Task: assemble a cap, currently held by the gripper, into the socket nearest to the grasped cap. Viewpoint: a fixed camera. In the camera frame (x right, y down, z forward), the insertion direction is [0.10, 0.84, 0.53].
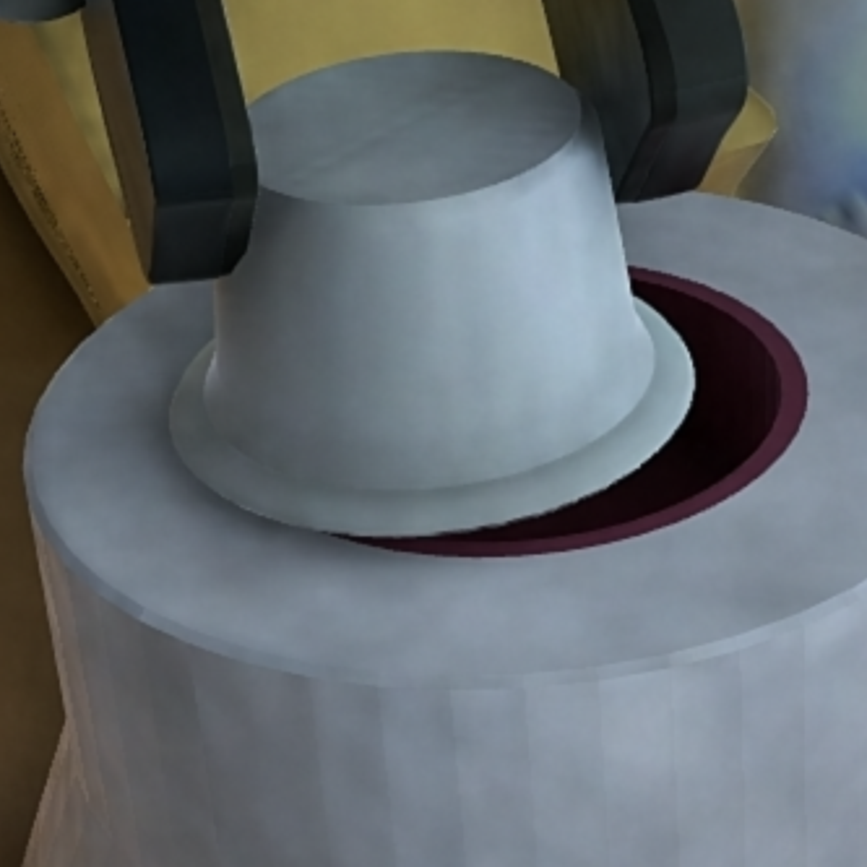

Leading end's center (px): (430, 397)
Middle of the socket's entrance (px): (509, 395)
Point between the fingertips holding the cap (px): (439, 194)
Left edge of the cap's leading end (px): (169, 422)
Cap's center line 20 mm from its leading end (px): (404, 153)
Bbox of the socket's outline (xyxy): [242, 270, 780, 541]
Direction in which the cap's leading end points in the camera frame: [0.11, 0.84, 0.53]
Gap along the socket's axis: 0.8 mm
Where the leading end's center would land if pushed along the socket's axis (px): (431, 406)
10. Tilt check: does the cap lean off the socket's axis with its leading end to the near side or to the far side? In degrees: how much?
Far side, 0.3 degrees
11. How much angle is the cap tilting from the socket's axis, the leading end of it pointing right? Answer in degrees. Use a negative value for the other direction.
0.8
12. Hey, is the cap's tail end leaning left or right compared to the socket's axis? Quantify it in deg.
Left, 0.8 degrees
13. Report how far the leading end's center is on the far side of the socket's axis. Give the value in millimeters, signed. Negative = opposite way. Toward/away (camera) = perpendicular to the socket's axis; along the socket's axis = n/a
-0.6
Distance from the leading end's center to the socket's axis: 5.9 mm
